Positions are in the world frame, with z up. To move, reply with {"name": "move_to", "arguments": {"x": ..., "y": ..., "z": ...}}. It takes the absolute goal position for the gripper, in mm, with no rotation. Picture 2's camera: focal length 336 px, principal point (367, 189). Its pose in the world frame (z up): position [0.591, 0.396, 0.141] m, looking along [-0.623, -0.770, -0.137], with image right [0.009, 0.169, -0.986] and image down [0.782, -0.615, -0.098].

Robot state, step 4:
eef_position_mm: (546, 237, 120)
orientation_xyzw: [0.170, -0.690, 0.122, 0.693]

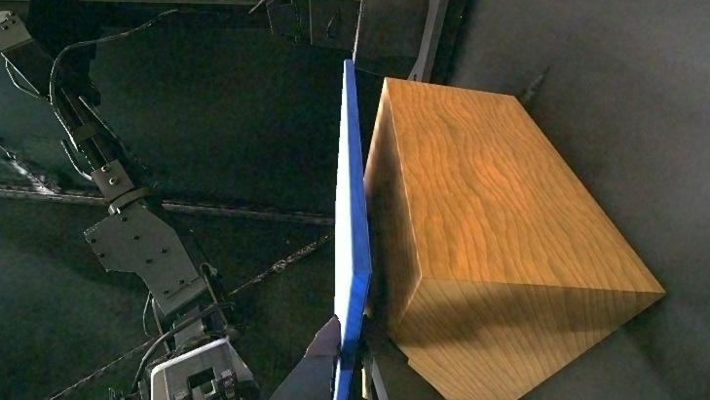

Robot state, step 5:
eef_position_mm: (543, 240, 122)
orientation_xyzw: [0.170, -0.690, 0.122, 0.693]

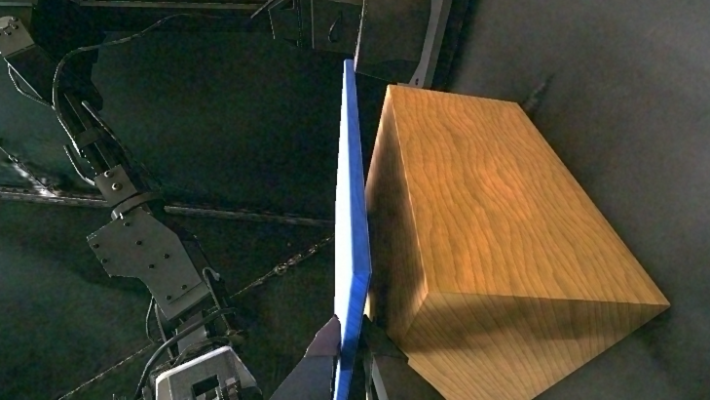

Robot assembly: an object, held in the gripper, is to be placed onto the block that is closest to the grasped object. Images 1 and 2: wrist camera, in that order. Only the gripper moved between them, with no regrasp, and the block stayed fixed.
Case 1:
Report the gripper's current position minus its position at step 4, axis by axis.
(-3, 3, 2)
